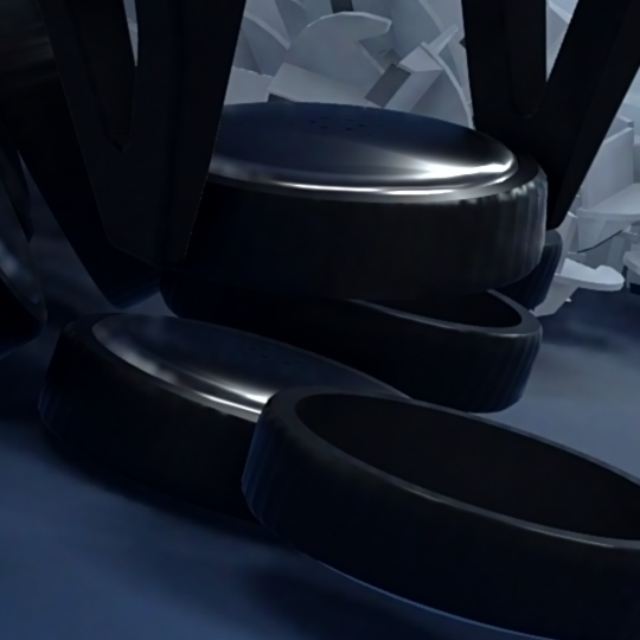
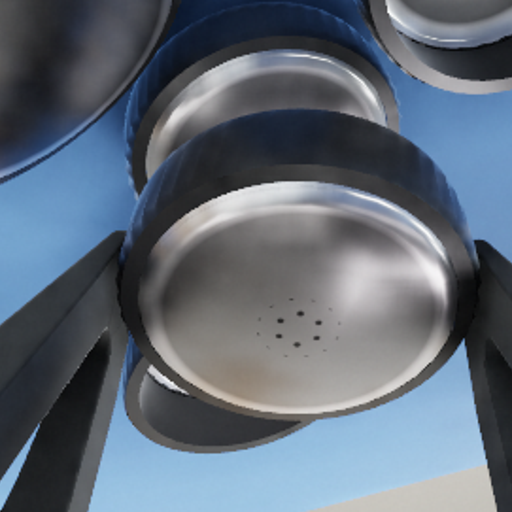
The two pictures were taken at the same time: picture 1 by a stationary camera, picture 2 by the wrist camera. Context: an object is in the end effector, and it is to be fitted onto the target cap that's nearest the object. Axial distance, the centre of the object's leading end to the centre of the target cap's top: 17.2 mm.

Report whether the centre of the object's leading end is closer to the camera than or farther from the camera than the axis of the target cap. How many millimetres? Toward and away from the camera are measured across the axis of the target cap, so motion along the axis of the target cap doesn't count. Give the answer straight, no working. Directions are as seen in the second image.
3 mm farther

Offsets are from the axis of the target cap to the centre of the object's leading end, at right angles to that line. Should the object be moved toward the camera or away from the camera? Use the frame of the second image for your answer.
toward the camera

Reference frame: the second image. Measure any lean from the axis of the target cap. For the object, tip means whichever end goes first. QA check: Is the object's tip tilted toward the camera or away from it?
The tip is tilted 6° away from the camera.

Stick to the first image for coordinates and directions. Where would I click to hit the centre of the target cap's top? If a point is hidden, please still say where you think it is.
[275, 355]

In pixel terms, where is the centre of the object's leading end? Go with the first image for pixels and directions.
[328, 243]

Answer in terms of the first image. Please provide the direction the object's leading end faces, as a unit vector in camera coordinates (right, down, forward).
[-0.09, 0.96, 0.28]

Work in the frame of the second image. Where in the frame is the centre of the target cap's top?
[275, 166]

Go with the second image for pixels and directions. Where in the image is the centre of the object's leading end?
[298, 245]

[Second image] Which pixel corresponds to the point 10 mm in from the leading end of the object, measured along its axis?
[298, 293]

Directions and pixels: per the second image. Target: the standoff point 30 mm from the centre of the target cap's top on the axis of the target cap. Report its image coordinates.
[315, 297]

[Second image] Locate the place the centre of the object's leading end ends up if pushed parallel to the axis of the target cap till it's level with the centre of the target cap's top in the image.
[278, 178]

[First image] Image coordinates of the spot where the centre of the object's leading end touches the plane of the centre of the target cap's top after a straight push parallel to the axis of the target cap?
[290, 363]

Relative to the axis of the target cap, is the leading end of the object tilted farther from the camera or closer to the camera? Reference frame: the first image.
farther

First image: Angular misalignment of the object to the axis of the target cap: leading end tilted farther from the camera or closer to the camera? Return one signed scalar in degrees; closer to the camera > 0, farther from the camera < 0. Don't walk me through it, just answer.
-6
